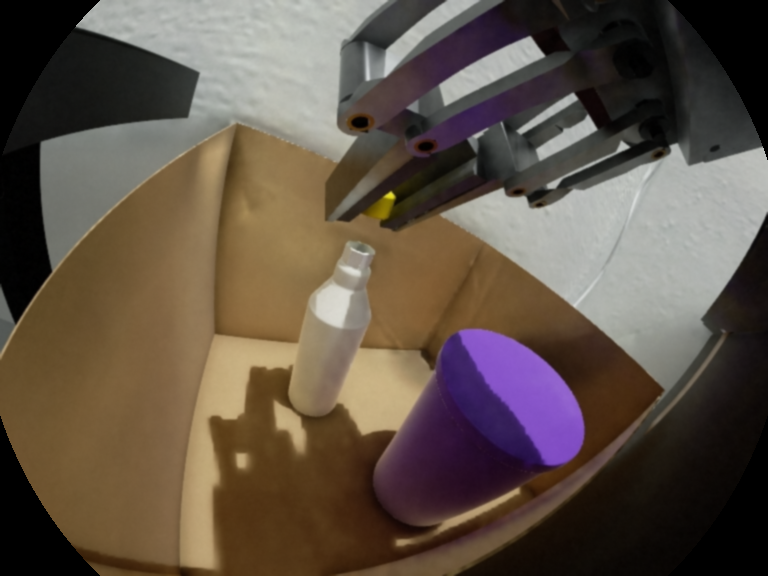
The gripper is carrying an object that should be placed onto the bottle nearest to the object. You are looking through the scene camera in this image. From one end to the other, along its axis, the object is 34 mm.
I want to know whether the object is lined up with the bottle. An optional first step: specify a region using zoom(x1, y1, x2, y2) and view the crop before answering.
zoom(300, 170, 400, 270)
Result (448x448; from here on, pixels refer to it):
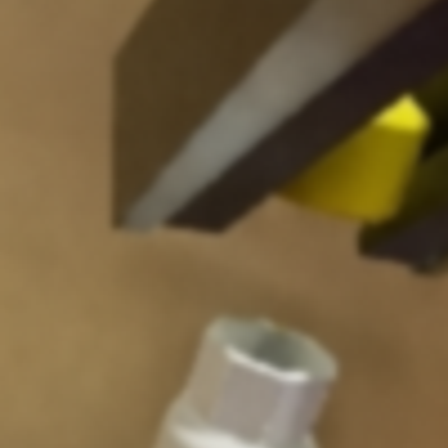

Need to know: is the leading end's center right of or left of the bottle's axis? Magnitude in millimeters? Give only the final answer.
Left, 2.3 mm

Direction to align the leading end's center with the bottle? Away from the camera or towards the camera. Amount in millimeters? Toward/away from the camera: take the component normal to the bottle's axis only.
Towards, 3.7 mm

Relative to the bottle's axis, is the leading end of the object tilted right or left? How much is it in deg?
Left, 0.4°

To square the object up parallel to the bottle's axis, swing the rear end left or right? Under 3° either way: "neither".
neither
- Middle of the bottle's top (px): (272, 347)
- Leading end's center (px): (307, 186)
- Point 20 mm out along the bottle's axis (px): (332, 179)
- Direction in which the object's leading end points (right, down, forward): [-0.35, 0.82, 0.46]
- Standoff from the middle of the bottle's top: 17.5 mm
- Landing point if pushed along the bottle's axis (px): (256, 329)
